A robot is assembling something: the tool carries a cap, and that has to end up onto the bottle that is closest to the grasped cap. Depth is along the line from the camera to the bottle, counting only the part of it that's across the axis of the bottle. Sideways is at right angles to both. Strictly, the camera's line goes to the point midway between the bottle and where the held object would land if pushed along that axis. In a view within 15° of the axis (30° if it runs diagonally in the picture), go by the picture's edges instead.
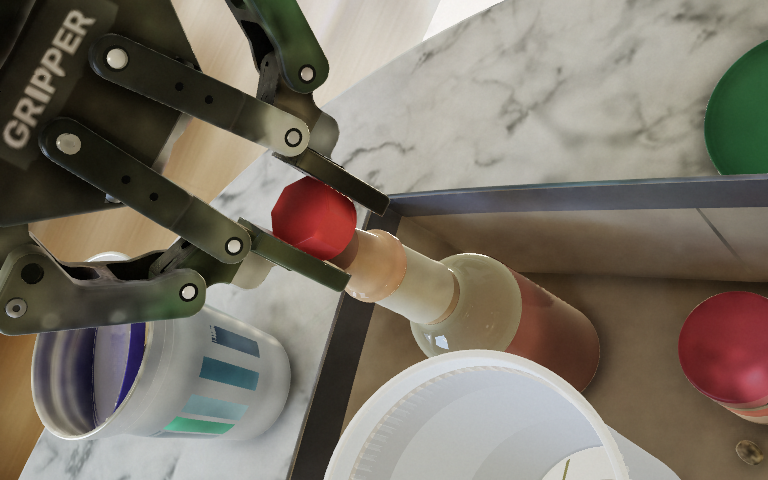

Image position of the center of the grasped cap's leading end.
x=328, y=226
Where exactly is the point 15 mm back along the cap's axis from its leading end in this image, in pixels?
x=298, y=211
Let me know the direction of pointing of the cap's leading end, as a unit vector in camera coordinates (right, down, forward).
[0.58, 0.32, 0.75]
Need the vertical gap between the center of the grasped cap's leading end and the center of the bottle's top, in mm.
12.5 mm
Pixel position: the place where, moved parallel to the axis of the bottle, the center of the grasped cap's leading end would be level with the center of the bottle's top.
x=350, y=238
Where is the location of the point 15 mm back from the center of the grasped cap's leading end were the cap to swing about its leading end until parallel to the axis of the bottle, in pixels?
x=298, y=211
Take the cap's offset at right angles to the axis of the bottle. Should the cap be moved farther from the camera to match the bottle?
Yes
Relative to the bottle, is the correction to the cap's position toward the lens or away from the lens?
Away from the lens
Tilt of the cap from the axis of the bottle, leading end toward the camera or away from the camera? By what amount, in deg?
Toward, 1 degree
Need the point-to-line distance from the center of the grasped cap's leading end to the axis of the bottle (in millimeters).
6.0 mm
